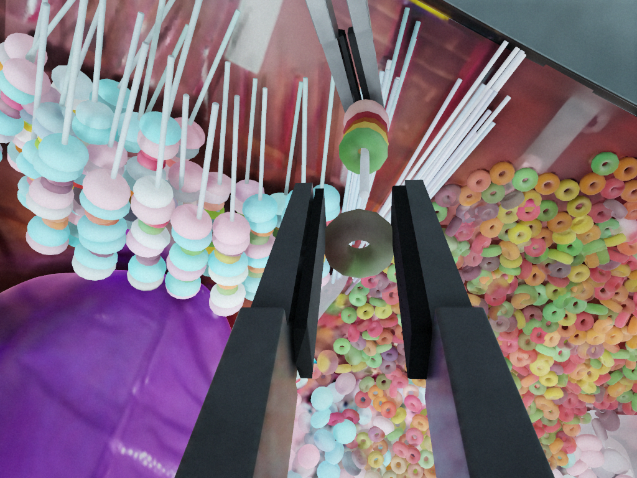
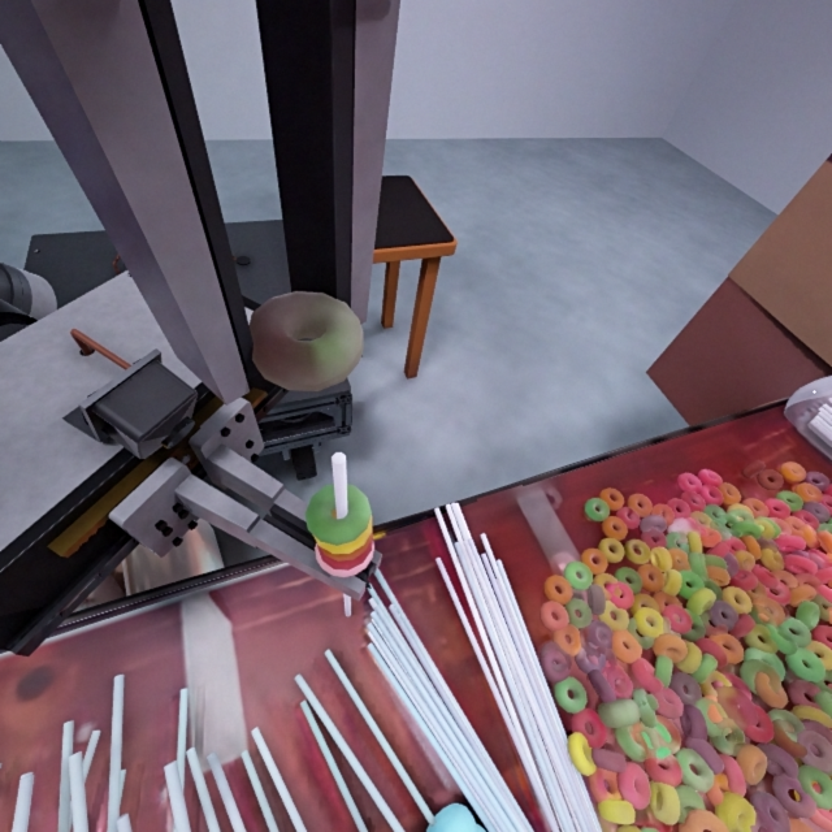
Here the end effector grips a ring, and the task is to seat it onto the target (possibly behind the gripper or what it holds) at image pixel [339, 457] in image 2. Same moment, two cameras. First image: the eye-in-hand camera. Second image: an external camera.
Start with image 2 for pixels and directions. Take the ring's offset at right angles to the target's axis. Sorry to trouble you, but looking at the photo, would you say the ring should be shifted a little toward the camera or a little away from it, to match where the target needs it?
toward
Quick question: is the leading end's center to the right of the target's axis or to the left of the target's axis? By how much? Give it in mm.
4.4 mm left
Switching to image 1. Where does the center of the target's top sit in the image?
(364, 195)
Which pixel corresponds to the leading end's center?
(359, 235)
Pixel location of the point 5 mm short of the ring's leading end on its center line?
(359, 247)
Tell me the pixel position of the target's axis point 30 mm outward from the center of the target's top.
(365, 253)
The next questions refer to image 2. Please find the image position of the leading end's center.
(308, 356)
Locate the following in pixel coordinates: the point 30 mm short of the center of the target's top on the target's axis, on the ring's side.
(336, 365)
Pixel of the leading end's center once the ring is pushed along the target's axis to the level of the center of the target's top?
(318, 447)
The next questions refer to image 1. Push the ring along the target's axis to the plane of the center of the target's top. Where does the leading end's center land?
(359, 180)
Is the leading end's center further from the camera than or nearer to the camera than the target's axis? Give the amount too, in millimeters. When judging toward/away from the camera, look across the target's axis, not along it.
5.1 mm nearer
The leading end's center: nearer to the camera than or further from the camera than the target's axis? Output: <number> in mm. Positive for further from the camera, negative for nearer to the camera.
-5.1
